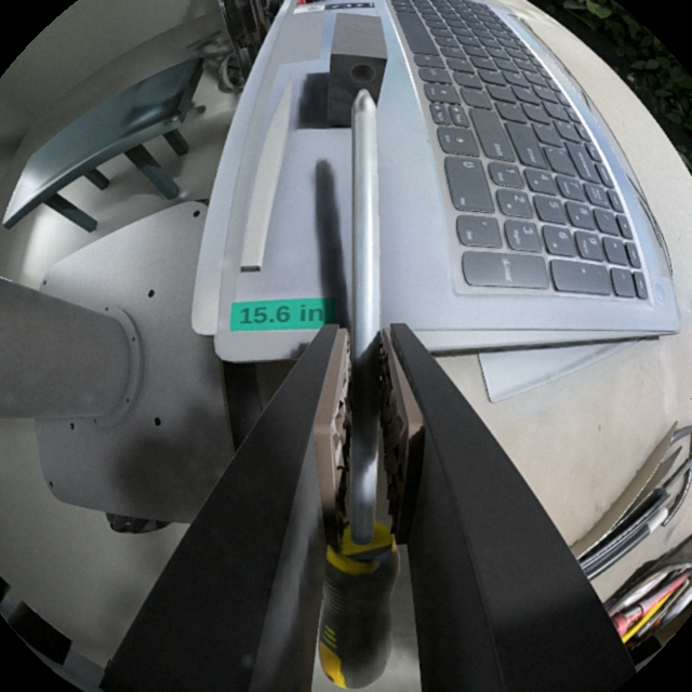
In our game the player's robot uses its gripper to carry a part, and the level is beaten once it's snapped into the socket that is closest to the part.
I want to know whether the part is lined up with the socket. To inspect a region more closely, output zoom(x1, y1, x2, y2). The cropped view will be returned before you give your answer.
zoom(310, 20, 440, 150)
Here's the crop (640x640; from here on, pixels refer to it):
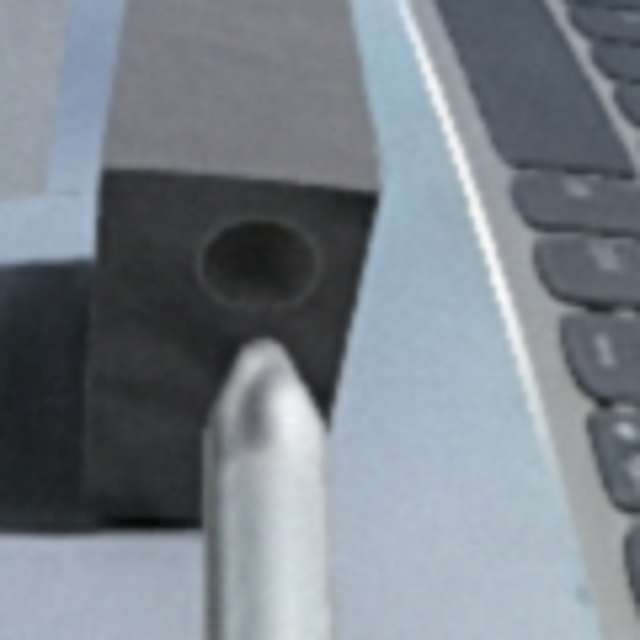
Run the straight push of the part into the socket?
No. Tilt the part's back end 13° towards the camera, pivoting on its leading end. Move the part 0.46 cm away from the camera. Then slide it straight in.
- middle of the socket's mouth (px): (258, 264)
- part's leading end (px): (262, 343)
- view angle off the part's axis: 46°
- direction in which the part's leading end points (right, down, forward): [0.00, -1.00, -0.09]
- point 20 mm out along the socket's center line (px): (261, 396)
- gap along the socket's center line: 1.96 cm
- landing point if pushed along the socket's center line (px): (259, 218)
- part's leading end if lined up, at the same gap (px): (261, 394)
